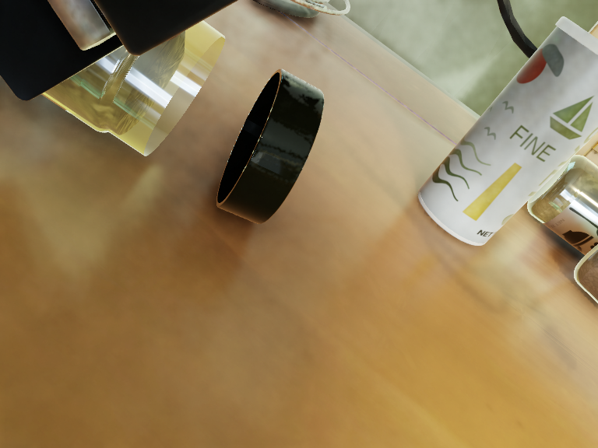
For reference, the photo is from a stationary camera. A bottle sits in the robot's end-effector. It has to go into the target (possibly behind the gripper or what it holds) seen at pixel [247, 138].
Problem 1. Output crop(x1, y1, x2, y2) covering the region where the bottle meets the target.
crop(80, 0, 360, 280)
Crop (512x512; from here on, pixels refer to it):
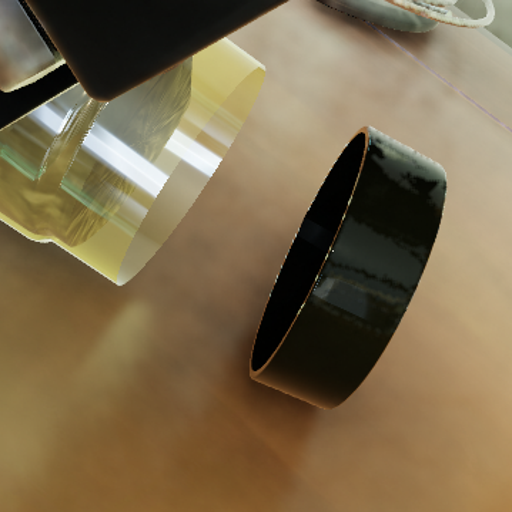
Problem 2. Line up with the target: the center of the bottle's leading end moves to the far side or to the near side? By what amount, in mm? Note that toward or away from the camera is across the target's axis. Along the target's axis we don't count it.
0.3 mm to the far side
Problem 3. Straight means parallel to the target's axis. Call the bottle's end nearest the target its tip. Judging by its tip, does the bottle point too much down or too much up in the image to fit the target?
down
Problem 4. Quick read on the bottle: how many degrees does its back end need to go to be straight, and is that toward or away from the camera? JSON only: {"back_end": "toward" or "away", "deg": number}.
{"back_end": "toward", "deg": 7}
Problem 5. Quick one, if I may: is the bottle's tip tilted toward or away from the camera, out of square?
Toward
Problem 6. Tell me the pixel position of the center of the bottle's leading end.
[192, 177]
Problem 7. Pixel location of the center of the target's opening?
[305, 252]
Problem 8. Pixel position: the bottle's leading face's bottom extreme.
[120, 285]
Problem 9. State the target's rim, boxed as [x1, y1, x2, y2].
[251, 132, 366, 371]
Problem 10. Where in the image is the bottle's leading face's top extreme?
[265, 68]
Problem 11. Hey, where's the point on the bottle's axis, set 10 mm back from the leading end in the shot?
[135, 138]
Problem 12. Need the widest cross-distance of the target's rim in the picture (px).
263
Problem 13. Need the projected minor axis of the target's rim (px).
36
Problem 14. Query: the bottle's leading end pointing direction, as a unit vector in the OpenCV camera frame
[0.81, 0.55, 0.18]
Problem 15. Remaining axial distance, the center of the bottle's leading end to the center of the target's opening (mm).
20.4 mm
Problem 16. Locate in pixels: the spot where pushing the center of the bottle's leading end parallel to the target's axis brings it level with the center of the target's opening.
[313, 236]
